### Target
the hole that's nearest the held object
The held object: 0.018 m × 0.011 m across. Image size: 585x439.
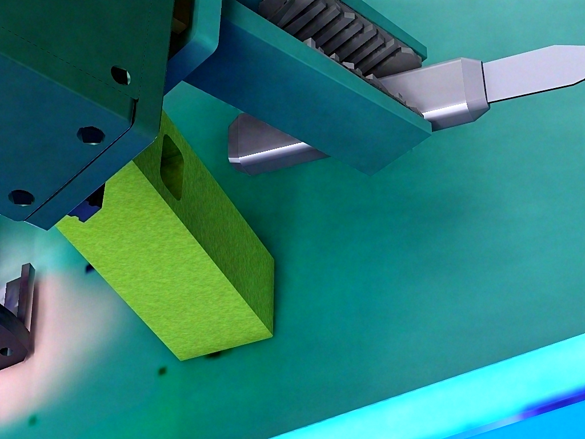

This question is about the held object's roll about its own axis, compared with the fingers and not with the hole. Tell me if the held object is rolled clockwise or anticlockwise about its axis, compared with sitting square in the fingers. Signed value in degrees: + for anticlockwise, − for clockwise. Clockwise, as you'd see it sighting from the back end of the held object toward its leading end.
7
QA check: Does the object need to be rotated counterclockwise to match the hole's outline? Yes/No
No
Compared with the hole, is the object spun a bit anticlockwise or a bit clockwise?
anticlockwise
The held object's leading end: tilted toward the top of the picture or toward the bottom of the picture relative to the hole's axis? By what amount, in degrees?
3 deg up
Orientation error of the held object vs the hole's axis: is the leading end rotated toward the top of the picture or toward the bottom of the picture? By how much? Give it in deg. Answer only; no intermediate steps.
3 deg up
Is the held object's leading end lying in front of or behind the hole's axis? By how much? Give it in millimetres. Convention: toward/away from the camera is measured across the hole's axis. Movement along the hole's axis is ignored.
3.7 mm in front
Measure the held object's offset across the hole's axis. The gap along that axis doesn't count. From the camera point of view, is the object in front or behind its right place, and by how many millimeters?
In front, 3.7 mm
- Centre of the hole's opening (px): (172, 167)
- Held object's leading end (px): (233, 148)
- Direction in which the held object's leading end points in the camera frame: [-0.93, 0.21, 0.32]
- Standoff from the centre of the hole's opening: 22.0 mm
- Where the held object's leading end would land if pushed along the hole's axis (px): (167, 168)
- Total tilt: 3 deg
